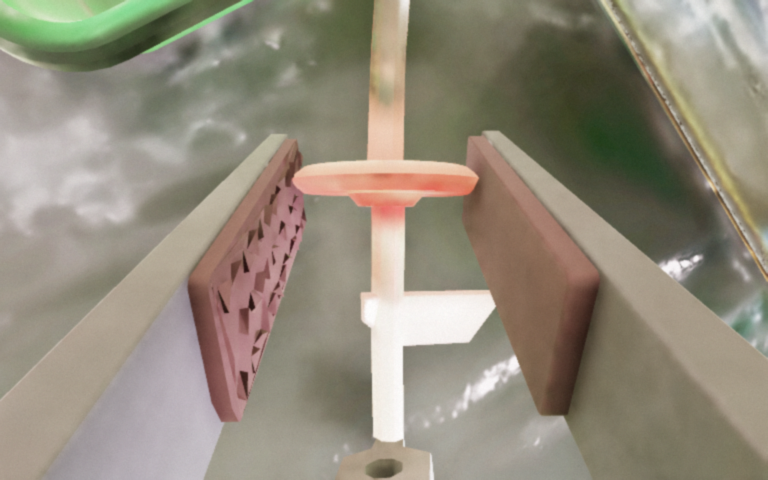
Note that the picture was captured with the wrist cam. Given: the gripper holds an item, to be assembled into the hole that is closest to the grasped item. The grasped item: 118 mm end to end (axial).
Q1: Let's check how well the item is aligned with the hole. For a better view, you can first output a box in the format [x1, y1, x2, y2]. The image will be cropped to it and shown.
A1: [280, 230, 530, 480]
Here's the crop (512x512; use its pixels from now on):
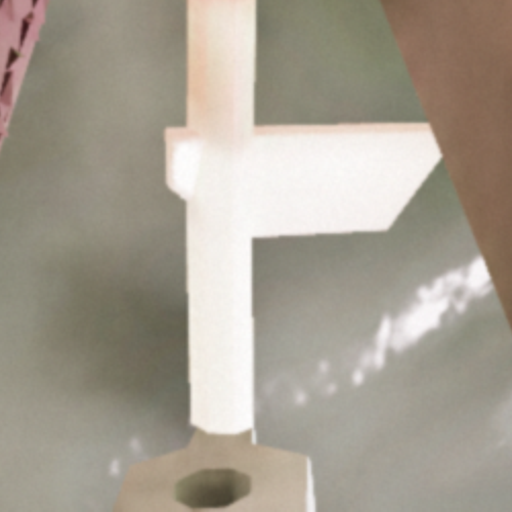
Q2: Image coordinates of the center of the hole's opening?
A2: (212, 487)
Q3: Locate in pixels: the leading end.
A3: (221, 420)
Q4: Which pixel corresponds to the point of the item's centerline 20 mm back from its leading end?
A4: (223, 231)
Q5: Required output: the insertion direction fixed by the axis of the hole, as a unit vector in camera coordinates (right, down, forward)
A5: [0.11, 0.99, 0.01]
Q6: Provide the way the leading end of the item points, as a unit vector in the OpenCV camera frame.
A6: [-0.01, 1.00, 0.06]
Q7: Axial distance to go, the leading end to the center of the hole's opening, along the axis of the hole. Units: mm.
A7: 6.9 mm
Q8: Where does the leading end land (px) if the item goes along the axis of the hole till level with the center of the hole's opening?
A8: (228, 485)
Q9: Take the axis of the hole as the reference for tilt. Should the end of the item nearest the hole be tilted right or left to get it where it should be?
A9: right
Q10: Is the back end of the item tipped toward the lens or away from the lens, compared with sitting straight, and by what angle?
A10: Toward the lens, 4°
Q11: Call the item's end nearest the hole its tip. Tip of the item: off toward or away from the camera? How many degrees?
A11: Away, 4°
